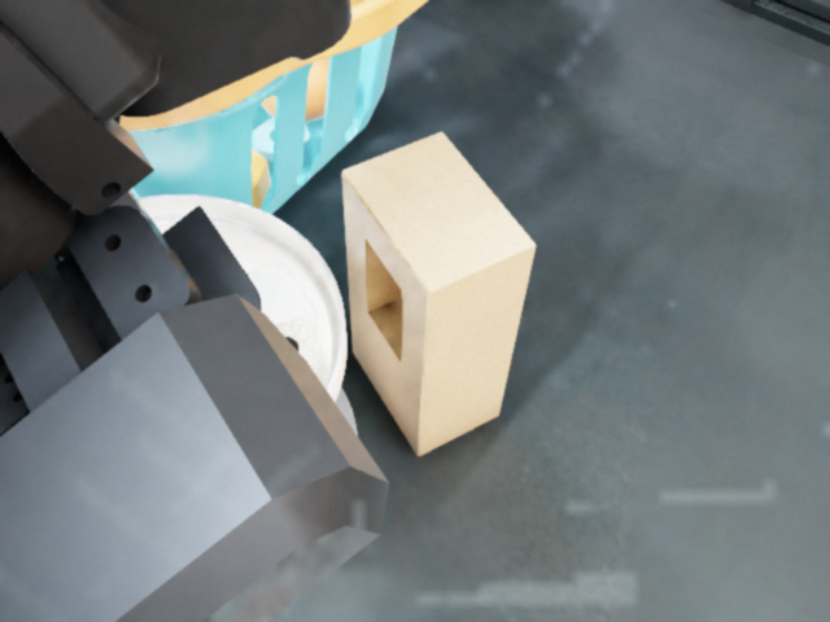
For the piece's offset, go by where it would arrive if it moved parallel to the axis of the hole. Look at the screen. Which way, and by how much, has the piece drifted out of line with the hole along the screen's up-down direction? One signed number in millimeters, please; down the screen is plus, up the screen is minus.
-3.1 mm

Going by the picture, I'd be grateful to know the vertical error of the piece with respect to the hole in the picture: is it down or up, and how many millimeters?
Up, 3.1 mm

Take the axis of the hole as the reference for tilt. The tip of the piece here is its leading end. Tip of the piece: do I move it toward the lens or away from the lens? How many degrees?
Toward the lens, 6°

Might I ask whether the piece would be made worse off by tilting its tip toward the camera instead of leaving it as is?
No

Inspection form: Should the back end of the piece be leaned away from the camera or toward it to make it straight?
The back end should be leaned 6° away from the camera.

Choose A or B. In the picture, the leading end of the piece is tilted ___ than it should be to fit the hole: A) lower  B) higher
A

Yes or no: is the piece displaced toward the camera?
No

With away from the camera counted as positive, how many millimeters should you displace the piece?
-2.2 mm
